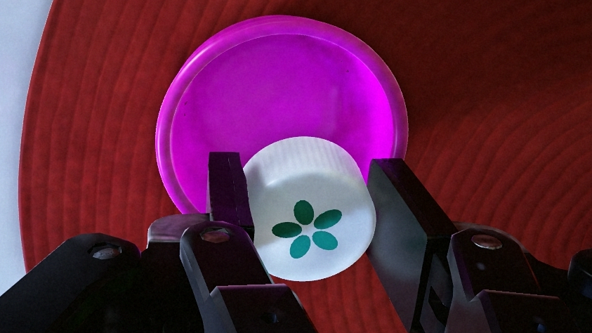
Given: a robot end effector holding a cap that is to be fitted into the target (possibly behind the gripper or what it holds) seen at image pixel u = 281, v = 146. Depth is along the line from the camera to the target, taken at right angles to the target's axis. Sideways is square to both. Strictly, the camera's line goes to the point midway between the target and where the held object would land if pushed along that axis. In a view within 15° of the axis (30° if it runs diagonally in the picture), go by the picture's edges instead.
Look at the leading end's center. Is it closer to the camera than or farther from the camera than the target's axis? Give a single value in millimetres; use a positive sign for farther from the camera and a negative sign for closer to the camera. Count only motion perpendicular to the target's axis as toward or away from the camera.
10

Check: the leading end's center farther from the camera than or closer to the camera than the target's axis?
farther

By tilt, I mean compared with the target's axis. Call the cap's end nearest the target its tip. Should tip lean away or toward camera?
away

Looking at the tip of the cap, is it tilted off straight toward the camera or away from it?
Toward

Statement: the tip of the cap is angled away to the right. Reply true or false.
true

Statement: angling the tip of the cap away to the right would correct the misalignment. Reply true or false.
false
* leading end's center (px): (297, 191)
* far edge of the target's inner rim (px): (314, 240)
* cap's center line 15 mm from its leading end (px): (308, 227)
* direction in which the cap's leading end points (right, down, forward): [0.00, -0.51, 0.86]
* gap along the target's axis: 5 mm
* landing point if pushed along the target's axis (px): (294, 182)
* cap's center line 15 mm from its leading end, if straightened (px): (308, 220)
